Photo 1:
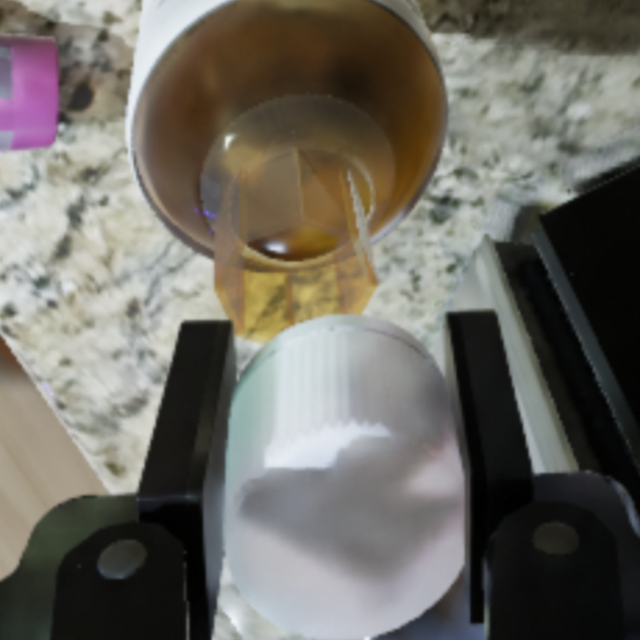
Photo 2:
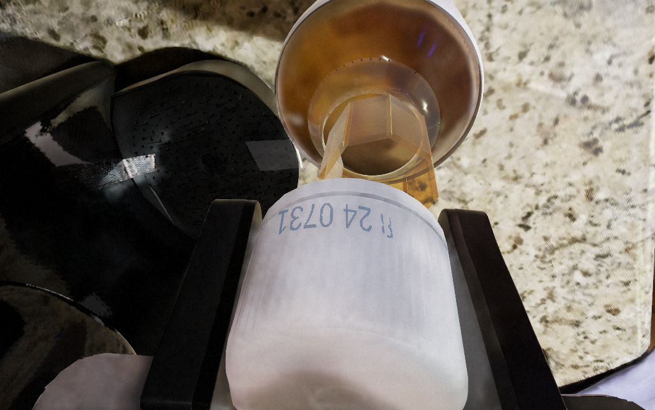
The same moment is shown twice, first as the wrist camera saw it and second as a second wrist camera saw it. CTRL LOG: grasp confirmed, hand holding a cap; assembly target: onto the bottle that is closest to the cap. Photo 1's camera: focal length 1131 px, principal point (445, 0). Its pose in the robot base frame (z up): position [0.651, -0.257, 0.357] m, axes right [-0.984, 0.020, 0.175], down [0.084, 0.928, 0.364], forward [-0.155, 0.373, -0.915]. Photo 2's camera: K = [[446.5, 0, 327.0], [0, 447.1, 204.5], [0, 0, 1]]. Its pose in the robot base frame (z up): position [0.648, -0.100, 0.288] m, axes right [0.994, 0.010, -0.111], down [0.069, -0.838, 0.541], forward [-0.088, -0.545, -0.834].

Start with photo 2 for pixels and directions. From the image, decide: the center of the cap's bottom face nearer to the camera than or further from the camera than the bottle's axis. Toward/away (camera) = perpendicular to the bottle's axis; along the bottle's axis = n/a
Nearer

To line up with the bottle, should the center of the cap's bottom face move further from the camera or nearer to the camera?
Further

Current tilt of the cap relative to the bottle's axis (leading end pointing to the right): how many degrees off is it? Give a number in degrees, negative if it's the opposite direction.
-1

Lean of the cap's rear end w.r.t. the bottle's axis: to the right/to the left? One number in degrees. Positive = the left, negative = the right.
-1

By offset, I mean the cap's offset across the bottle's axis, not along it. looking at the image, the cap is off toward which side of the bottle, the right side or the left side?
the left side

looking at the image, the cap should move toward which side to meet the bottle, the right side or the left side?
the right side

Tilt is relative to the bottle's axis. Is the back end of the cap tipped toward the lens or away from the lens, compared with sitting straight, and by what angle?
Away from the lens, 7°
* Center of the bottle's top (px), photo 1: (297, 286)
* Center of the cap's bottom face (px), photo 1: (339, 412)
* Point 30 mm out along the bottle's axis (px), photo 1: (309, 420)
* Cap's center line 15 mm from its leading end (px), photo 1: (348, 485)
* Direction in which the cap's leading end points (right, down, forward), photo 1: [-0.16, -0.26, 0.95]
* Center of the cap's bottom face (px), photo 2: (350, 254)
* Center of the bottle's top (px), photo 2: (378, 187)
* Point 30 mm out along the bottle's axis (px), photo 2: (375, 284)
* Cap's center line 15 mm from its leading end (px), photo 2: (343, 333)
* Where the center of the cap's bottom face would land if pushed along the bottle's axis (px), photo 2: (358, 174)
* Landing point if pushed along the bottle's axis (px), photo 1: (325, 297)

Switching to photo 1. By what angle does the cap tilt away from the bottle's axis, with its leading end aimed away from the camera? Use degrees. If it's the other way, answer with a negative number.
7

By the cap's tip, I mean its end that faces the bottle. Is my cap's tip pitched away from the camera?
Yes.
